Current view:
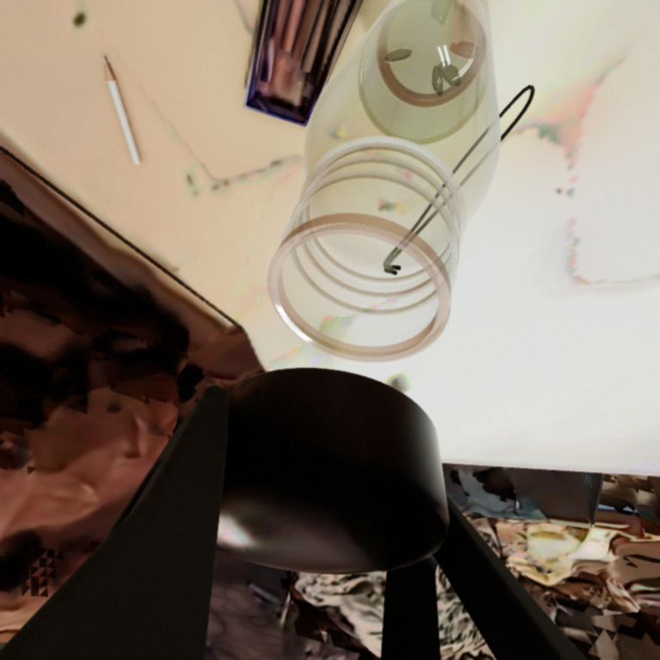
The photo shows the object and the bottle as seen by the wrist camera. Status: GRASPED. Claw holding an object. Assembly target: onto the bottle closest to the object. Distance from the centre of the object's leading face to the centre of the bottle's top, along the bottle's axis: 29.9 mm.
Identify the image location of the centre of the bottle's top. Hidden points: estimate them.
(354, 305)

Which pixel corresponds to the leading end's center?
(319, 442)

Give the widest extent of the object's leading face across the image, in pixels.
234 px

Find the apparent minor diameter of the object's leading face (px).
127 px

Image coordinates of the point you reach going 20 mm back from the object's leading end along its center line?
(310, 532)

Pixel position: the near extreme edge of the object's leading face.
(339, 368)

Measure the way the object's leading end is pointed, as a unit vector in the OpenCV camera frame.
[0.07, -0.68, 0.73]

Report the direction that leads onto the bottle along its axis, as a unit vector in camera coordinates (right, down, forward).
[0.24, -0.72, 0.66]

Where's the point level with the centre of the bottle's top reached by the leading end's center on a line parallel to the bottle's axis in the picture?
(347, 347)

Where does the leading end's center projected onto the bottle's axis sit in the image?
(324, 405)

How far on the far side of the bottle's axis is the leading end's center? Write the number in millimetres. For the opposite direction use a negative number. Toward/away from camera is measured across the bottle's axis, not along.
16.9

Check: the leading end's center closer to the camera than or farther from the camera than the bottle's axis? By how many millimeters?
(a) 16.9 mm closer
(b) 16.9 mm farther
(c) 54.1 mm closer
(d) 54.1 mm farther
b

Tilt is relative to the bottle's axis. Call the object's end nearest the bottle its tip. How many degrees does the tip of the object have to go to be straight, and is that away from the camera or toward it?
5.8°, toward the camera

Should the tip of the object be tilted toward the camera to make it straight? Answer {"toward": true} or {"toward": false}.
{"toward": true}

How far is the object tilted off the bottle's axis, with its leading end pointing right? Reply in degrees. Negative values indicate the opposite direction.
-8.8

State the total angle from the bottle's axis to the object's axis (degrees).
10.5°
